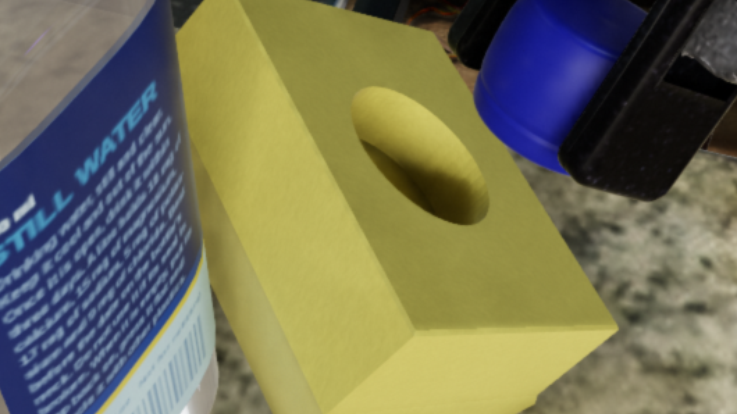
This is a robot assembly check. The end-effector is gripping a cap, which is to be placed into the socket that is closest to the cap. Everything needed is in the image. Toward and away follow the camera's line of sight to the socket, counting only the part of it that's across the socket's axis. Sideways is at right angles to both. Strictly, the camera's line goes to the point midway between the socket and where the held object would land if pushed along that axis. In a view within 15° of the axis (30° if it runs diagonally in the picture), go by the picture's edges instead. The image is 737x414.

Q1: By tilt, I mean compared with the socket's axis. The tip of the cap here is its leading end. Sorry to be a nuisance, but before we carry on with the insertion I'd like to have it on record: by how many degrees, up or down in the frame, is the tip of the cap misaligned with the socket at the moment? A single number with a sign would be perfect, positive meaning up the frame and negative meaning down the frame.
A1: -17°

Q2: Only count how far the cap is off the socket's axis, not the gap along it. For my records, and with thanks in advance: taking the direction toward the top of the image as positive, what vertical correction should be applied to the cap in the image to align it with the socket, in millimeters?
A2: +12.9 mm

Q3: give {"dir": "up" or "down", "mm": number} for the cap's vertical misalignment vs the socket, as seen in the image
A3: {"dir": "down", "mm": 12.9}

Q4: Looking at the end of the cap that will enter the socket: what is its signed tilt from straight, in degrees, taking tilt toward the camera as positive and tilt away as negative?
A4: -5°

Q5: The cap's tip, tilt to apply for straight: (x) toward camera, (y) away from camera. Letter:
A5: x

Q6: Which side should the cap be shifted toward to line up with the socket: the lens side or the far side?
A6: the far side

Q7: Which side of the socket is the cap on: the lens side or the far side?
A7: the lens side
